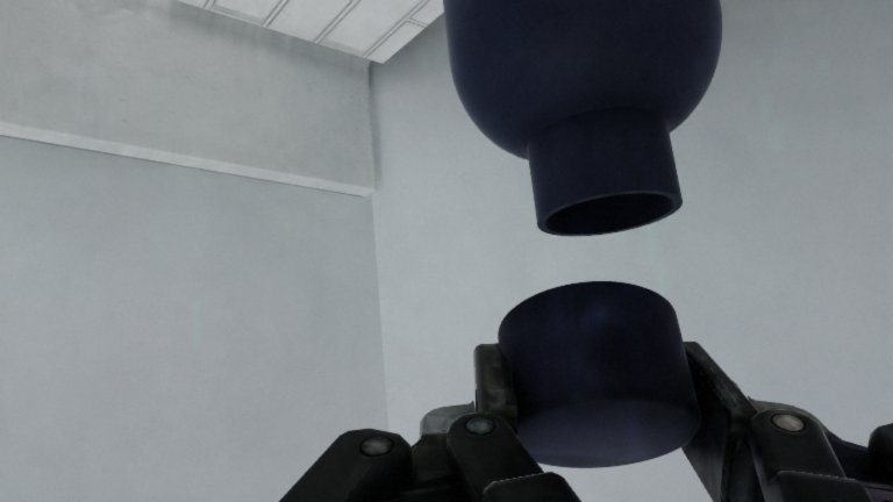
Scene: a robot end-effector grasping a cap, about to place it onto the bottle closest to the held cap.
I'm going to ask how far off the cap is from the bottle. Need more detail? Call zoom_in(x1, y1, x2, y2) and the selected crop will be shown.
zoom_in(400, 120, 770, 490)
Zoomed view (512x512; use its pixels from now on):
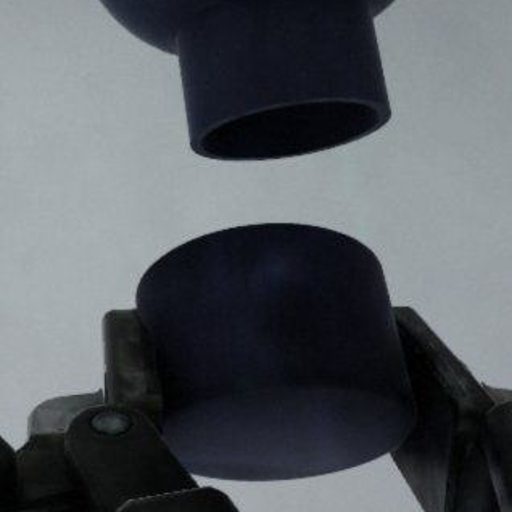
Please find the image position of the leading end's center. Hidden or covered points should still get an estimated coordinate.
[256, 287]
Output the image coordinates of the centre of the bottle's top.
[288, 132]
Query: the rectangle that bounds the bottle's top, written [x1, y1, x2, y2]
[190, 97, 391, 161]
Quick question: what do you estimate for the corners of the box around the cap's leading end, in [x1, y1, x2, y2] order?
[135, 219, 382, 342]
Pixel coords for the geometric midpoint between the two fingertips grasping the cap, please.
[253, 353]
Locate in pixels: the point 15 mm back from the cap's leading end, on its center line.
[268, 366]
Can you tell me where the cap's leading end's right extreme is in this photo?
[382, 270]
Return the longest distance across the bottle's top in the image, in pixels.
204
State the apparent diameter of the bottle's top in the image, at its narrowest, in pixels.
54
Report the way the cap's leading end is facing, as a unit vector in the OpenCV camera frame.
[-0.01, -0.80, 0.59]
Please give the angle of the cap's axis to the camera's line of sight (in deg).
60.8
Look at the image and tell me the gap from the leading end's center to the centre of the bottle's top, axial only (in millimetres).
28.3
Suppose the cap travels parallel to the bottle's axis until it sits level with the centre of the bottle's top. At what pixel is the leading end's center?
[233, 134]
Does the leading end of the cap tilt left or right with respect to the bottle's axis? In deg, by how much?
0.5 deg left
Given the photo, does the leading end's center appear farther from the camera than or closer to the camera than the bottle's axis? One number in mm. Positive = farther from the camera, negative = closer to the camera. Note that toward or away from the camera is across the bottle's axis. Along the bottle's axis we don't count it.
-4.8
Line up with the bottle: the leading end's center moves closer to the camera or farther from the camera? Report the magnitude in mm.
4.8 mm farther
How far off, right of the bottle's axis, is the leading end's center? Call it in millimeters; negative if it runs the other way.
-9.8
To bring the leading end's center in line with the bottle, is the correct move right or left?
Right
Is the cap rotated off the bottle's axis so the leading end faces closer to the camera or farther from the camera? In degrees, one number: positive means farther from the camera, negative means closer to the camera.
22.1
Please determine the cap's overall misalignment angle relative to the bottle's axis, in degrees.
22.1
